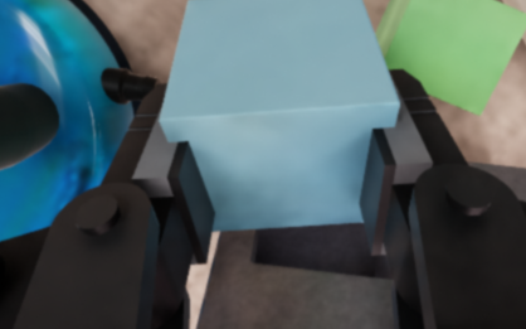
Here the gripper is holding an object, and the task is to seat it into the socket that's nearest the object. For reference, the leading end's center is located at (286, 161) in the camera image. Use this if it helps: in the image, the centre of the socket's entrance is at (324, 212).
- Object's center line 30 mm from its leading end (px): (279, 66)
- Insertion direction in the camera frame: [-0.07, 0.79, 0.61]
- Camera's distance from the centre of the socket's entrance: 11.2 cm
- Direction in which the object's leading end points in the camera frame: [0.05, 0.67, 0.74]
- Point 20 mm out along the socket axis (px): (336, 161)
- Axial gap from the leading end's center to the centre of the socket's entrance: 21.5 mm
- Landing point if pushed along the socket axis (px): (279, 217)
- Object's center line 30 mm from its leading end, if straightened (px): (299, 51)
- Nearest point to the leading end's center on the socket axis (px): (337, 157)

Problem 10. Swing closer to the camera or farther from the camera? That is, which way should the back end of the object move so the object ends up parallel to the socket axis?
Farther

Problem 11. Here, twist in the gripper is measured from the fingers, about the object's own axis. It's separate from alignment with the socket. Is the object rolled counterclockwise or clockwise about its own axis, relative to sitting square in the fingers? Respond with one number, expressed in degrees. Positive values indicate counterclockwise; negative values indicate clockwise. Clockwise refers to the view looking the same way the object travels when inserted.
+1

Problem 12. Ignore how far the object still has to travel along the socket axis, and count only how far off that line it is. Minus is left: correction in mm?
12.1 mm

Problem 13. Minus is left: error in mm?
-12.1 mm

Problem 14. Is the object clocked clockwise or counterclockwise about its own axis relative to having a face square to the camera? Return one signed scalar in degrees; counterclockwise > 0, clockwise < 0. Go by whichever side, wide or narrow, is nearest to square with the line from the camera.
0

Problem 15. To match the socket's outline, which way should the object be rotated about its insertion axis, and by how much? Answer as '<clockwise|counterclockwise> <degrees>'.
clockwise 7

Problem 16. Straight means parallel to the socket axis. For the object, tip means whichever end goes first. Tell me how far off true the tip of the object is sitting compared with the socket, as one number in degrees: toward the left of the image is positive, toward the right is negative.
-5°

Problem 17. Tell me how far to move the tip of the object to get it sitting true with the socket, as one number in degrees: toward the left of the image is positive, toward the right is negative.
5°

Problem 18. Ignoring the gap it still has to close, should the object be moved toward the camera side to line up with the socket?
No
